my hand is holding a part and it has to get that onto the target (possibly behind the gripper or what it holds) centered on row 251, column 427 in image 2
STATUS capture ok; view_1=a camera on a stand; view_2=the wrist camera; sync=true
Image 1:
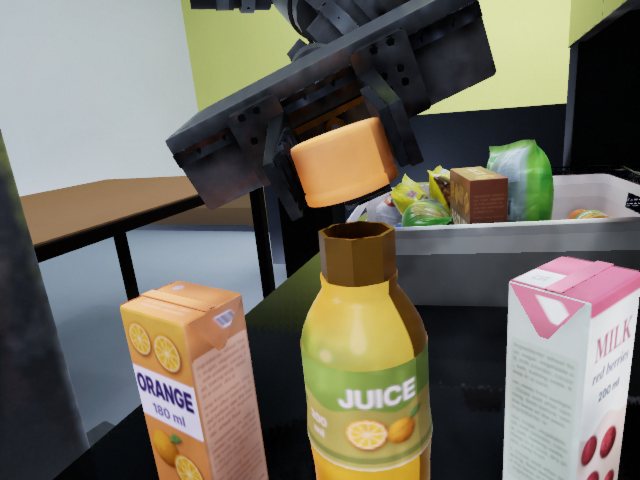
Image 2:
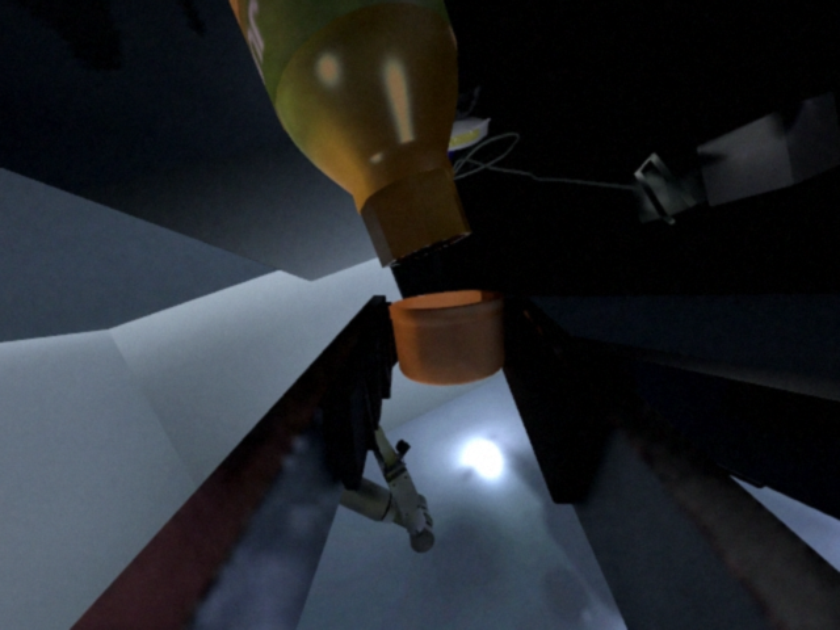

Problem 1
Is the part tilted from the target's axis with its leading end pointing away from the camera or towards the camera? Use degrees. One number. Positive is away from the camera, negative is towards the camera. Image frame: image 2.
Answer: -2
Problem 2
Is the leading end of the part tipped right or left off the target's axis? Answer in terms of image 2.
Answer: right
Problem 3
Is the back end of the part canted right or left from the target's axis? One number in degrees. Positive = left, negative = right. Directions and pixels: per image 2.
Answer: 14
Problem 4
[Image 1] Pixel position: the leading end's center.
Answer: [352, 188]
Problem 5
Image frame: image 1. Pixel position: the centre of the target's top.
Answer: [355, 229]
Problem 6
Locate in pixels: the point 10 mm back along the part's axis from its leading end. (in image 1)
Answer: [342, 159]
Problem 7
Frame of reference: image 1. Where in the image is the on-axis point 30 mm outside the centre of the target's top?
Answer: [349, 138]
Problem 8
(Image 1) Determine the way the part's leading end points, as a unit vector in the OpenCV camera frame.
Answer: [0.34, 0.90, 0.27]
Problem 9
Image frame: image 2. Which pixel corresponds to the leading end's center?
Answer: [444, 298]
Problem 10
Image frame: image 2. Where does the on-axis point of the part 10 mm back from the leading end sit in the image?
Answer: [448, 333]
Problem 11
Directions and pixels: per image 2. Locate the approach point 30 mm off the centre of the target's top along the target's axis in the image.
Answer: [464, 352]
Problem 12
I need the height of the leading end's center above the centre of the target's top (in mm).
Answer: 14 mm
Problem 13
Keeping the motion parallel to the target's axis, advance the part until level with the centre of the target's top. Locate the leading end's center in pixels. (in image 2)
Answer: [427, 251]
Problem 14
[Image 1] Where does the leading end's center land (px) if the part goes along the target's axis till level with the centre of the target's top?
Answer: [355, 229]
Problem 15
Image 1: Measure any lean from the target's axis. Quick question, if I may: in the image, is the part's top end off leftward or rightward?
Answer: It is off 14° leftward.
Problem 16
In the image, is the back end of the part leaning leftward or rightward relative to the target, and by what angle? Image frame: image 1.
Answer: Leftward, 14°
